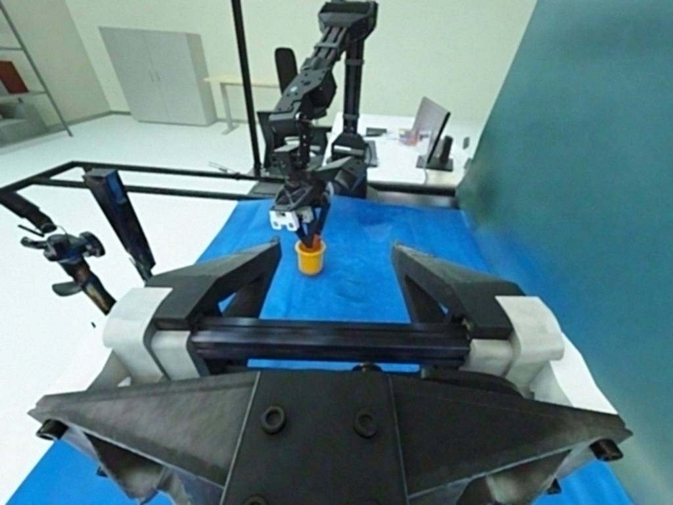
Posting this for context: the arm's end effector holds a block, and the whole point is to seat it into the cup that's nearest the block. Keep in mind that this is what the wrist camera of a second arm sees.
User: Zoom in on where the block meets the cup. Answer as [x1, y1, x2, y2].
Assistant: [270, 190, 370, 290]
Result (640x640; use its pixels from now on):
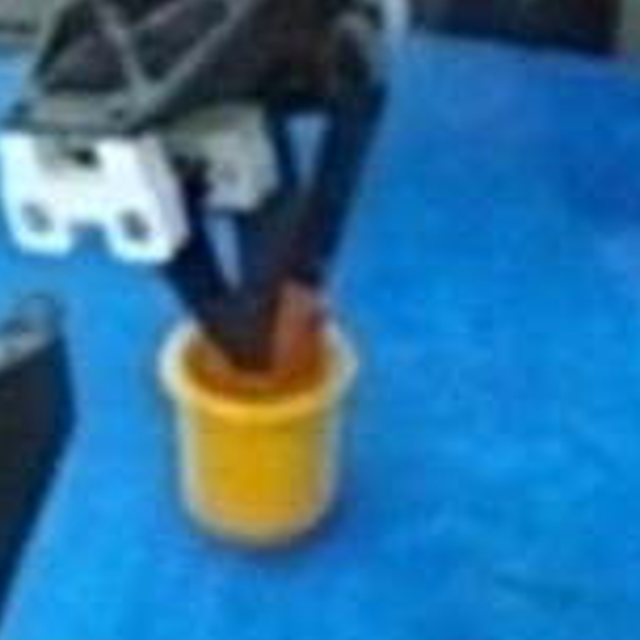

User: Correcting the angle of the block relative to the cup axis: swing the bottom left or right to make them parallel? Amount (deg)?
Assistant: 4° right

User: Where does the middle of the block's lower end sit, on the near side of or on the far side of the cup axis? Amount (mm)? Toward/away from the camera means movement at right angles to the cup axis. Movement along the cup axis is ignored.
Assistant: Hard to tell from this view: probably between 9.0 mm to the near side and 1.0 mm to the far side. I'd look again from closer, or from another side.
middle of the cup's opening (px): (259, 357)
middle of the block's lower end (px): (268, 367)
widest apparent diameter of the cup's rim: 157 px
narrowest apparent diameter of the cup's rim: 93 px
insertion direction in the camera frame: [-0.05, 0.79, 0.61]
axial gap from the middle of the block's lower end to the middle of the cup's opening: 1.2 mm
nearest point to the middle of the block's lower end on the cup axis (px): (259, 354)
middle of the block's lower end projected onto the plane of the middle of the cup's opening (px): (268, 370)
